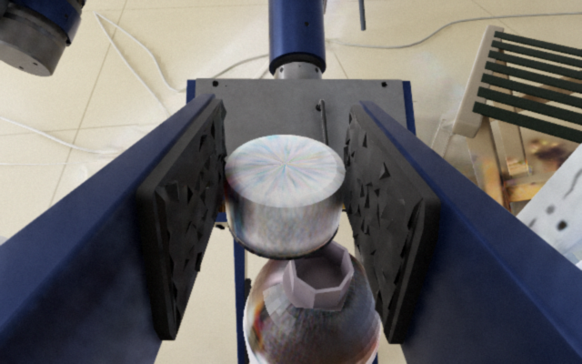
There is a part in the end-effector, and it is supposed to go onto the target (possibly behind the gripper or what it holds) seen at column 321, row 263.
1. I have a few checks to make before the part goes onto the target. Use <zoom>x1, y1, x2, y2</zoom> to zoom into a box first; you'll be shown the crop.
<zoom>140, 44, 460, 364</zoom>
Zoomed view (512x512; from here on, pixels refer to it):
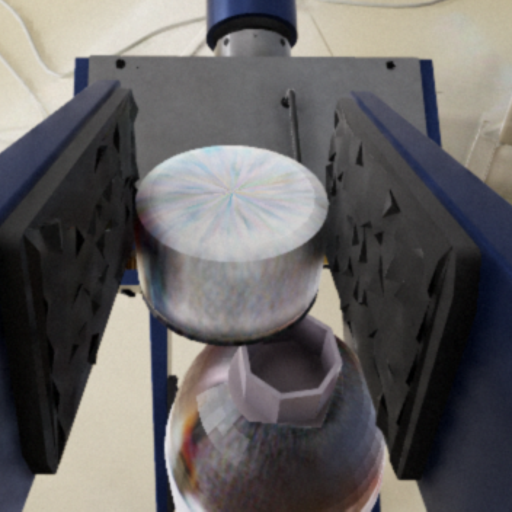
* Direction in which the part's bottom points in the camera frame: [-0.03, 0.77, 0.63]
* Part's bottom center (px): [229, 274]

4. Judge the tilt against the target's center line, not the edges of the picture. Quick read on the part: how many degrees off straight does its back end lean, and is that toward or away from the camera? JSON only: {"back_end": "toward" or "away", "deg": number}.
{"back_end": "away", "deg": 8.2}

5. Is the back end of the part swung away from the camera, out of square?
Yes

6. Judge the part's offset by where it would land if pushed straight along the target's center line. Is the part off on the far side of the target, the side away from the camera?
No

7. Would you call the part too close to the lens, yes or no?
Yes
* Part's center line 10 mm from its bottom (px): [230, 231]
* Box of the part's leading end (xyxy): [139, 218, 318, 346]
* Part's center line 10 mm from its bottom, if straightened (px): [230, 238]
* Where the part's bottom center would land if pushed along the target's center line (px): [227, 389]
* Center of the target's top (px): [290, 350]
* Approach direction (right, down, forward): [-0.03, 0.67, 0.74]
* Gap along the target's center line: 46.3 mm
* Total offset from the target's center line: 19.2 mm
